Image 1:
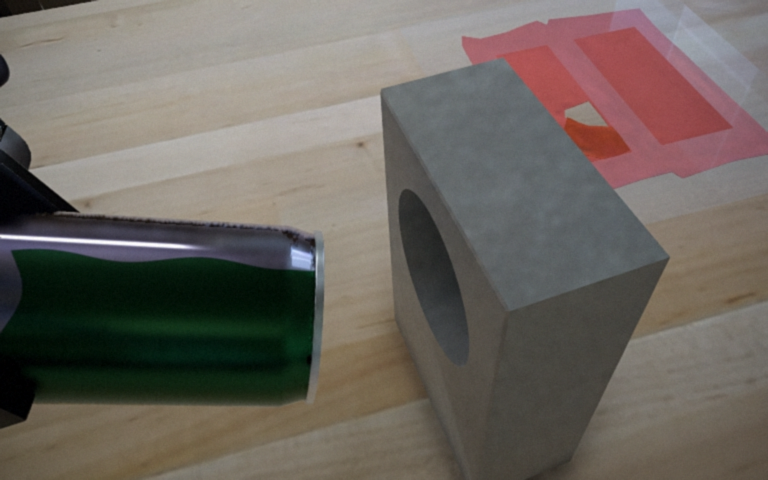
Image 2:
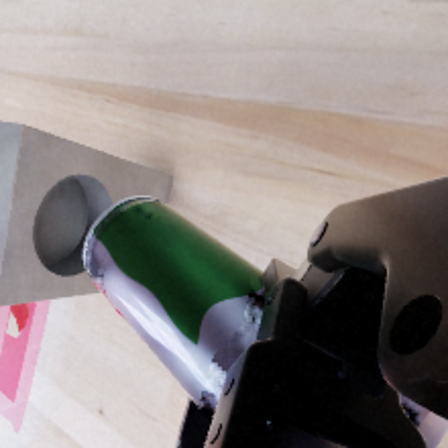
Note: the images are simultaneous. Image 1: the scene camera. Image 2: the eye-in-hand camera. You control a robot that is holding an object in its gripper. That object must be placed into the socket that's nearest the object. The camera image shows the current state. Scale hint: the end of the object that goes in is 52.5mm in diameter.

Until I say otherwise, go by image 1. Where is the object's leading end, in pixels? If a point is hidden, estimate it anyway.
(316, 316)
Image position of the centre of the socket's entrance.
(430, 277)
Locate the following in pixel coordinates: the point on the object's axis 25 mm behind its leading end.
(229, 312)
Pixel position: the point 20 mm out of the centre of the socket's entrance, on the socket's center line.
(368, 297)
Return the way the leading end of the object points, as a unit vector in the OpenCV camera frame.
[0.98, 0.06, 0.17]
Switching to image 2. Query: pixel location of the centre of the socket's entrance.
(78, 226)
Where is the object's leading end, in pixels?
(129, 242)
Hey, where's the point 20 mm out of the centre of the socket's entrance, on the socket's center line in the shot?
(104, 235)
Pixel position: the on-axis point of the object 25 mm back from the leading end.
(159, 269)
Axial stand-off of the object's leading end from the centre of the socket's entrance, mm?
36.5 mm
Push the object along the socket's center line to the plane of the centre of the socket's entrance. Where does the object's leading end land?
(78, 226)
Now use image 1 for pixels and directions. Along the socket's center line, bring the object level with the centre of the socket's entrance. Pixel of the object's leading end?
(431, 279)
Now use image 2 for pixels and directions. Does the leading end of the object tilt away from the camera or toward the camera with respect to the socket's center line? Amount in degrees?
away, 10°
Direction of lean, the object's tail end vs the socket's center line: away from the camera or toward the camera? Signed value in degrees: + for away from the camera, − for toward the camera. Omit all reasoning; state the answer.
-10
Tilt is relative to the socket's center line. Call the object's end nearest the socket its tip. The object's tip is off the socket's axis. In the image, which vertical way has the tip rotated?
Up
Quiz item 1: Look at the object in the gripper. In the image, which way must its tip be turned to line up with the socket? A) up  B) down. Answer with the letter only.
B
